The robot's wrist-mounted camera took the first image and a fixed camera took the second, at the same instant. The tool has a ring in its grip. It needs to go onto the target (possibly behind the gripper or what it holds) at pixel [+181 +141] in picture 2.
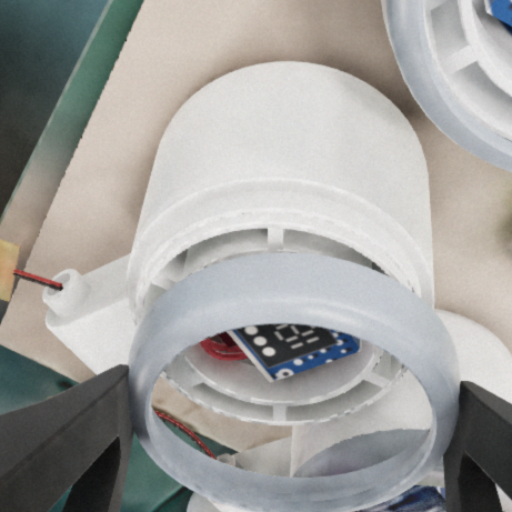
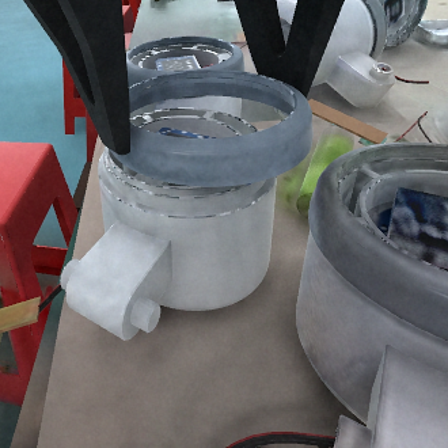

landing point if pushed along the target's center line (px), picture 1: [294, 361]
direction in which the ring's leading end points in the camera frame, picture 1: [0.07, -0.73, 0.67]
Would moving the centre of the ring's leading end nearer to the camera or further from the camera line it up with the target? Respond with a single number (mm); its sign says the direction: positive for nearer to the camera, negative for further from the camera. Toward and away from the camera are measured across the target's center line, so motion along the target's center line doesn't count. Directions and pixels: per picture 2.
-3.0
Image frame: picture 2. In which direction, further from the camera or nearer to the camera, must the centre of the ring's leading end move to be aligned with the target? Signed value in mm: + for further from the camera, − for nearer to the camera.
3.0
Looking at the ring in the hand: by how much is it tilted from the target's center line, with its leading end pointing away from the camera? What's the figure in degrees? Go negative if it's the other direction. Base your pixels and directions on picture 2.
-1
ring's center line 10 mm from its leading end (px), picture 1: [289, 423]
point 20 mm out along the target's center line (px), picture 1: [267, 421]
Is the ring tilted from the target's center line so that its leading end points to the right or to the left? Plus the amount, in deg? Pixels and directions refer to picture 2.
right, 1°
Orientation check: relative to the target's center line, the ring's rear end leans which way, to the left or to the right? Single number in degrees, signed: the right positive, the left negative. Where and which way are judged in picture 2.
-1
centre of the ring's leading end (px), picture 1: [292, 382]
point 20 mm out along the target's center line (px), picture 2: [180, 85]
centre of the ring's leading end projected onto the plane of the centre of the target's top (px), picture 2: [202, 146]
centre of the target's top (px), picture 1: [275, 337]
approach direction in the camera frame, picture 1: [0.07, -0.75, 0.65]
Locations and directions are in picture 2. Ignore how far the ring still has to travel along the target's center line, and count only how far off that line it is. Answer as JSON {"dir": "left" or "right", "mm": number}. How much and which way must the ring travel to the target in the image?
{"dir": "left", "mm": 6.4}
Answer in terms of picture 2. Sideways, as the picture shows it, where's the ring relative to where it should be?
Too far right
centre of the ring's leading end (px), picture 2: [202, 131]
